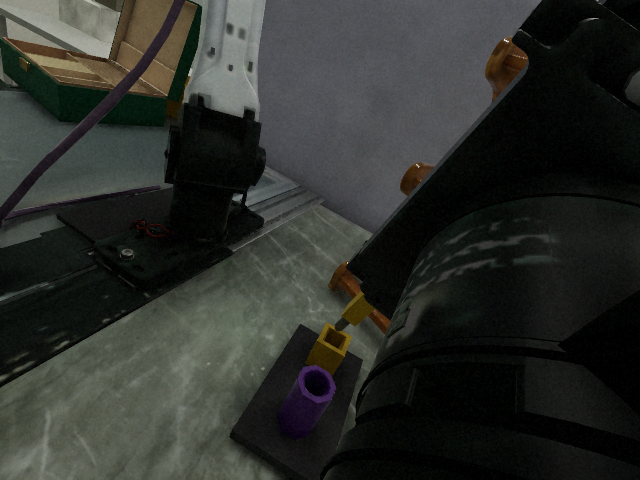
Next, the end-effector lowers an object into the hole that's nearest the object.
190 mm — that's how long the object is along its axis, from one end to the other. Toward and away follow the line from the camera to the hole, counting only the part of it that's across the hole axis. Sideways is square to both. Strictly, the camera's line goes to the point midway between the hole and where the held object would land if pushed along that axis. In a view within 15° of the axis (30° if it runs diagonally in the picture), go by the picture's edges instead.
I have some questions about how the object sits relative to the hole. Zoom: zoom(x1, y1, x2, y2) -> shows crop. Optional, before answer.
zoom(280, 270, 380, 370)
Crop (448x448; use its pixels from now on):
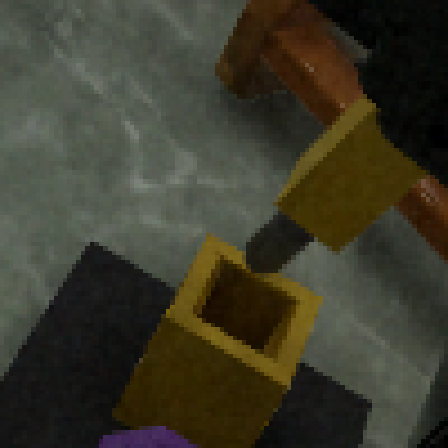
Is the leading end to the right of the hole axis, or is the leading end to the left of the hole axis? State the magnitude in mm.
Left, 2.5 mm
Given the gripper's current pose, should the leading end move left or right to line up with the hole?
Right
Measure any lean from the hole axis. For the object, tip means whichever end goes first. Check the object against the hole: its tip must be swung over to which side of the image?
Right
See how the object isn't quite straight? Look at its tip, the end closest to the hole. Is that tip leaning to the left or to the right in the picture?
Left
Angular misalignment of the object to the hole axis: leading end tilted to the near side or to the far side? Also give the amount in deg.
Far side, 8°
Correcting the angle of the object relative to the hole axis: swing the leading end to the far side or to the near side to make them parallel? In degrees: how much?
Near side, 8°
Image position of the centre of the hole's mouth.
(246, 306)
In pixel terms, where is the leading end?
(256, 261)
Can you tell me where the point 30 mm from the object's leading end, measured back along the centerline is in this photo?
(341, 182)
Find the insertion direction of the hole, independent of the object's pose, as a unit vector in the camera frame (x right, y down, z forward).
[-0.35, 0.80, 0.48]
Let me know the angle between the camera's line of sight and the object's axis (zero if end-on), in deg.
42°
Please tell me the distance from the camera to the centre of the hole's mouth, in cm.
28.1 cm
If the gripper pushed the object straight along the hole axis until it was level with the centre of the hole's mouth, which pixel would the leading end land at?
(237, 296)
